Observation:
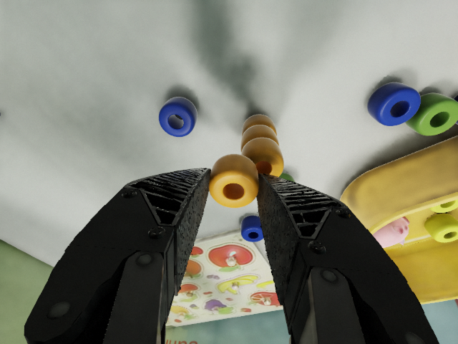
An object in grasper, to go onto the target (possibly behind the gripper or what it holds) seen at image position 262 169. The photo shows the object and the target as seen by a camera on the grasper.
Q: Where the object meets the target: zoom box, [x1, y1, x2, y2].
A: [160, 80, 340, 260]
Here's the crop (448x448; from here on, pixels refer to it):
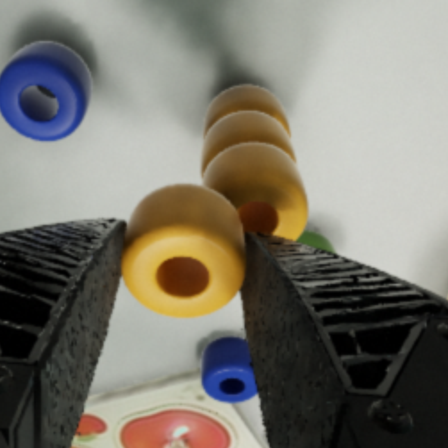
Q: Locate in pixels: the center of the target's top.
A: (255, 221)
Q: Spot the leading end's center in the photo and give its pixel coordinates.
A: (184, 226)
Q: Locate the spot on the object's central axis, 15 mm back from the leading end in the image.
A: (183, 265)
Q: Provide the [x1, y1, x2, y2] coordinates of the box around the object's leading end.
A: [131, 180, 239, 267]
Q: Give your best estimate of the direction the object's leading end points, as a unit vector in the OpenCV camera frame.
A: [0.05, -0.59, 0.81]
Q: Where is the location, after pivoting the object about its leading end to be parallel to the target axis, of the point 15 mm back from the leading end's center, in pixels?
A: (183, 266)
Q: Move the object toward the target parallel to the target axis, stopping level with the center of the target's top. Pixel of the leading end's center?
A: (185, 213)
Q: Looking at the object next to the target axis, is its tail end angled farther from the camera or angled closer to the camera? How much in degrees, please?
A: closer, 1°
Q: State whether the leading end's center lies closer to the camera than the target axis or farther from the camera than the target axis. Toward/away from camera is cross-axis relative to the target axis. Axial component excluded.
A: closer
